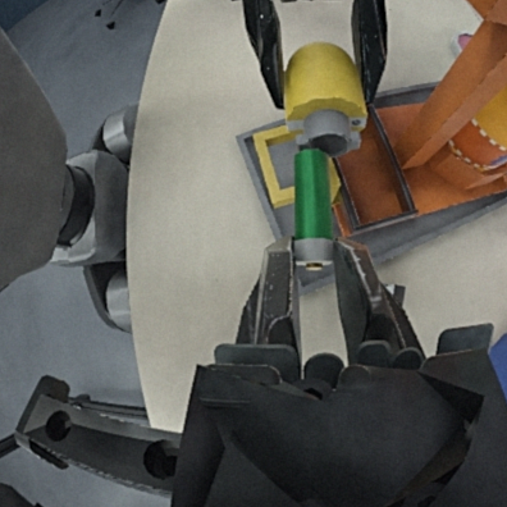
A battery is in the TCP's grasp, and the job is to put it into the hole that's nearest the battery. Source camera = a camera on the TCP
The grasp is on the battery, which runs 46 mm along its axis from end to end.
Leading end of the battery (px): (310, 156)
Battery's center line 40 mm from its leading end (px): (313, 252)
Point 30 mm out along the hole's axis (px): (334, 215)
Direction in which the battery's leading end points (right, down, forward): [-0.02, -0.99, 0.14]

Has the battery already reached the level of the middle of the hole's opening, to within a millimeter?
No
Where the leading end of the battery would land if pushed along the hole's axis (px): (310, 150)
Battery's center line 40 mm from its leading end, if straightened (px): (316, 252)

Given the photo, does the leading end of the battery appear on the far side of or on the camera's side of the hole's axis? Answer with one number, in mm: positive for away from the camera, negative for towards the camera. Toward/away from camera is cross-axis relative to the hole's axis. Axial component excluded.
+2.5

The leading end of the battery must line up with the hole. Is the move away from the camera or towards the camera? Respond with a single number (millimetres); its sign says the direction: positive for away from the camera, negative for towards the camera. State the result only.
-2.5

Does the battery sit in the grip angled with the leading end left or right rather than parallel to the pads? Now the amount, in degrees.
0 degrees
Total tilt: 2 degrees
